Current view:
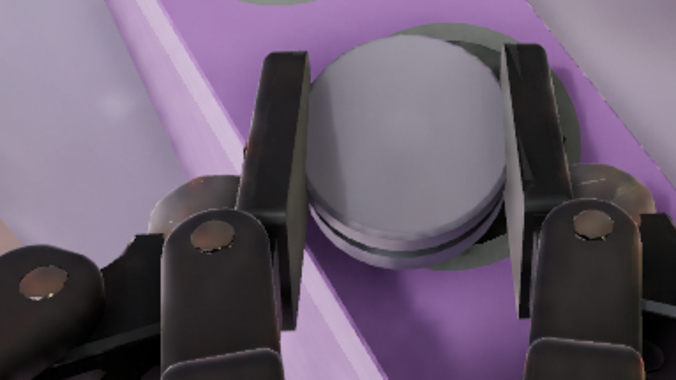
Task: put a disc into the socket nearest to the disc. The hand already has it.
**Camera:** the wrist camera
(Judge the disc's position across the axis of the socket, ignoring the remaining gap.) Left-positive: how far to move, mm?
-6.9 mm
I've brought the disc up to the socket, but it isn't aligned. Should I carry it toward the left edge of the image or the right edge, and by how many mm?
The right edge, 6.9 mm
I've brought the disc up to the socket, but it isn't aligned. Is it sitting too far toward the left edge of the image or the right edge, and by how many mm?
The left edge, 6.9 mm
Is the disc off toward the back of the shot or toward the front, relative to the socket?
Toward the front
